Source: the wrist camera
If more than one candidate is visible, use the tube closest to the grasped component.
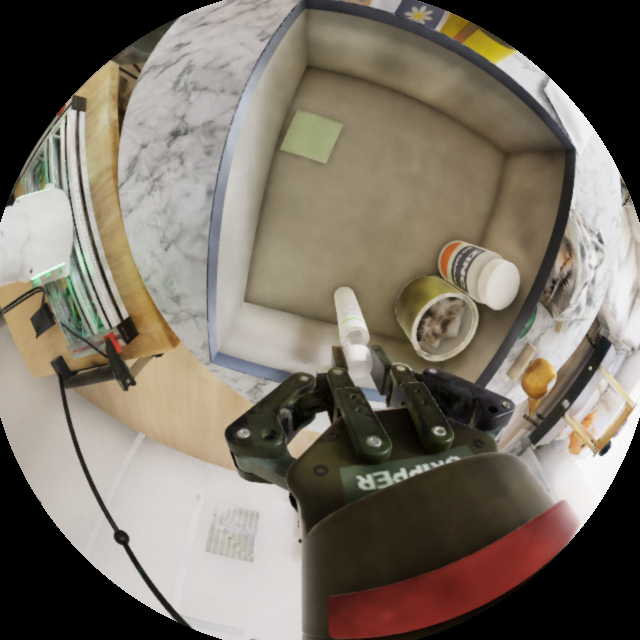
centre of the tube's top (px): x=355, y=338
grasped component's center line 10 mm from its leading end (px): x=356, y=365
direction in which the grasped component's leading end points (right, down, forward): [-0.01, -0.65, 0.76]
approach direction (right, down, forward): [0.00, -0.46, 0.89]
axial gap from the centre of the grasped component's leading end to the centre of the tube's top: 15 mm
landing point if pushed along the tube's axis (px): x=352, y=344
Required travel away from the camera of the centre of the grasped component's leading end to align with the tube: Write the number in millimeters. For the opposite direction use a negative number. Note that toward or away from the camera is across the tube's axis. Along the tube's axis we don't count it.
-4
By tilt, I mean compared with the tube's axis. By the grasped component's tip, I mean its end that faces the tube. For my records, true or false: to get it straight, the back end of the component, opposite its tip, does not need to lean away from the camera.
True
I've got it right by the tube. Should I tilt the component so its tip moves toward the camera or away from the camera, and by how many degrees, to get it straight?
Tip away from the camera, 13°
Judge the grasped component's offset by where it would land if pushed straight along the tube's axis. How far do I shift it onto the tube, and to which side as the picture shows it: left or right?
3 mm to the right
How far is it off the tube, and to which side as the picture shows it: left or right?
3 mm to the left
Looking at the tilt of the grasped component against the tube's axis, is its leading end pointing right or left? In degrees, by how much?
right, 3 deg
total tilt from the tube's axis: 13 deg
